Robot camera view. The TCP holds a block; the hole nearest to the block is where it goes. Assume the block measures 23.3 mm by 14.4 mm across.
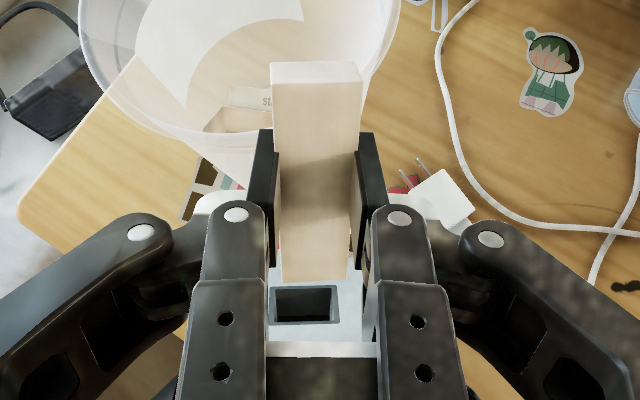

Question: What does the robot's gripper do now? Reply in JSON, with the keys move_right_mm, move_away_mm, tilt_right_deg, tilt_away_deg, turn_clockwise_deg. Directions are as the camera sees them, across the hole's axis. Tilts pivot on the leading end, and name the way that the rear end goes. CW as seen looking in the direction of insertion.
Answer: {"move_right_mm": -3.2, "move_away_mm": -0.5, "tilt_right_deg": 0, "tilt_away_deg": -7, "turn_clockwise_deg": 3}
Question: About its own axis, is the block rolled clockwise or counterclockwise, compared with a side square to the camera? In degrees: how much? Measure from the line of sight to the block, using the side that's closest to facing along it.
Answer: 6° counterclockwise
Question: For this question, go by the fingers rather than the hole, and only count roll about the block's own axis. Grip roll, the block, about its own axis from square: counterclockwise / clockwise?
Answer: Counterclockwise
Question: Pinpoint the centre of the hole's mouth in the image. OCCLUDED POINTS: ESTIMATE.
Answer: (303, 304)
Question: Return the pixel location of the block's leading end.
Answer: (312, 267)
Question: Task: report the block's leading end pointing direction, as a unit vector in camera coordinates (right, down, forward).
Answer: [-0.02, 0.77, 0.63]
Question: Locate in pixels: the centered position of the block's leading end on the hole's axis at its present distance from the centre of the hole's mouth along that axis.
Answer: (303, 268)
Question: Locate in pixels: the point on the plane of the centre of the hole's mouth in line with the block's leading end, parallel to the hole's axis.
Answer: (311, 303)
